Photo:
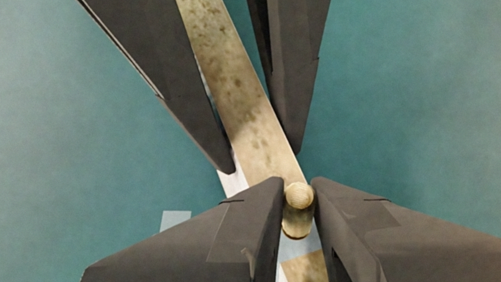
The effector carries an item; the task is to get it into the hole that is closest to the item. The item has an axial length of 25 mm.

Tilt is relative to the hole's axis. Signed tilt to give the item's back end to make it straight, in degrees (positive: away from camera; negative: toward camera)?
+12°
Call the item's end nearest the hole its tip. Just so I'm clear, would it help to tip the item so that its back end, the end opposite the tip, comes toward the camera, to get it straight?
No
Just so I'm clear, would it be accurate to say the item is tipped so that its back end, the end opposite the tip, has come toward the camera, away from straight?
Yes
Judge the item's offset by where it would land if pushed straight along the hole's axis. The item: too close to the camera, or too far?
Too close
